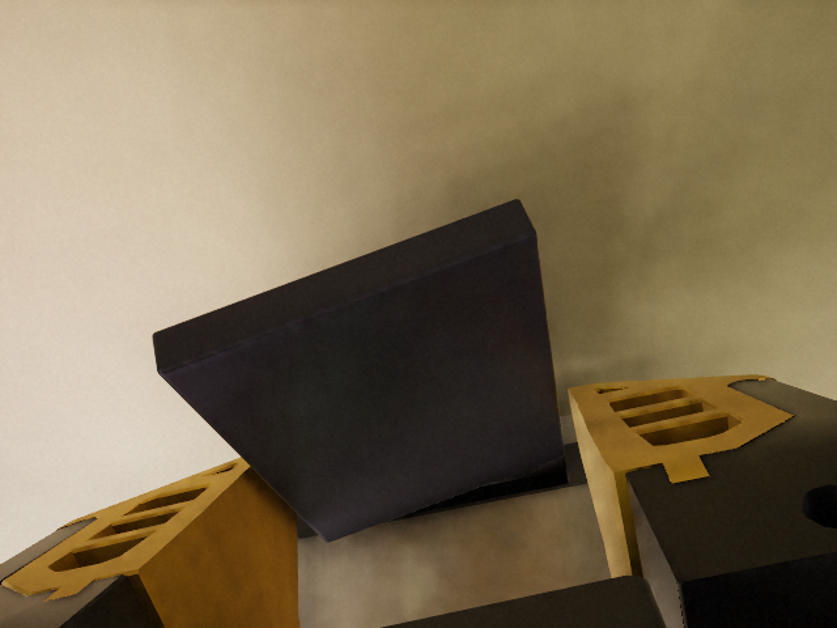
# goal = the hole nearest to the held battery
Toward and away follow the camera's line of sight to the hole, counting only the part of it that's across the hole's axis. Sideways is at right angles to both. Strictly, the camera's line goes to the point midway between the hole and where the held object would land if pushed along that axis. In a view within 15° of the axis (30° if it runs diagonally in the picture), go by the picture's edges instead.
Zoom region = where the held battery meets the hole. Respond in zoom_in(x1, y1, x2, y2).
zoom_in(220, 70, 710, 560)
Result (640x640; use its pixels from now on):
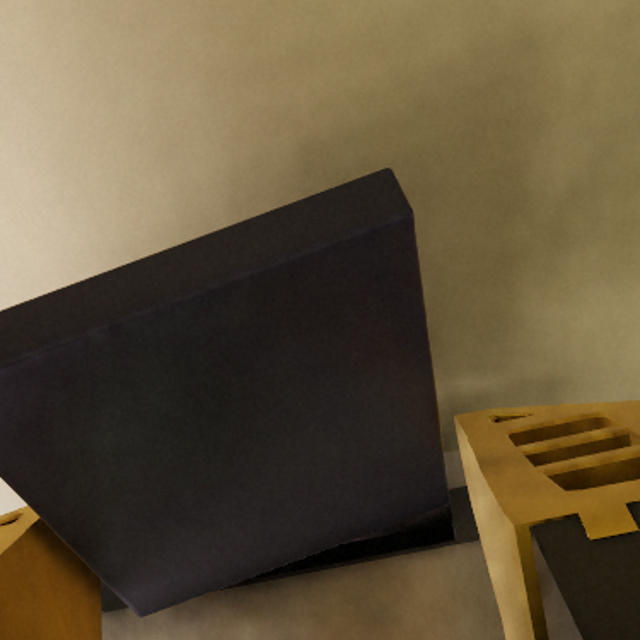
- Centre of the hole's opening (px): (289, 548)
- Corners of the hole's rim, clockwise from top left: (129, 557), (447, 494), (457, 539), (132, 602)
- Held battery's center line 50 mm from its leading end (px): (210, 384)
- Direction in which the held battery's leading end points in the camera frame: [0.19, 0.51, 0.84]
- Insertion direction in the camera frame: [0.20, 0.50, 0.84]
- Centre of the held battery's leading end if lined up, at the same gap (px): (285, 541)
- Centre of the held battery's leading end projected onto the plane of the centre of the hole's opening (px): (292, 549)
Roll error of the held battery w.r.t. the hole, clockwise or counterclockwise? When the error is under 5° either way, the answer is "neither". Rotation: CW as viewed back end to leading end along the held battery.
Counterclockwise
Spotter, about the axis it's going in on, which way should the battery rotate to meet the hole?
Clockwise
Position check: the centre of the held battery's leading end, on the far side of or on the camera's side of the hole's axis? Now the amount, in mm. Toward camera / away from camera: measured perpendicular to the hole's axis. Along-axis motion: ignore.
Camera's side, 0.4 mm
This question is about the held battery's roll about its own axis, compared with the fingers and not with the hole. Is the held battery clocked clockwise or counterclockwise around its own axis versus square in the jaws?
Counterclockwise
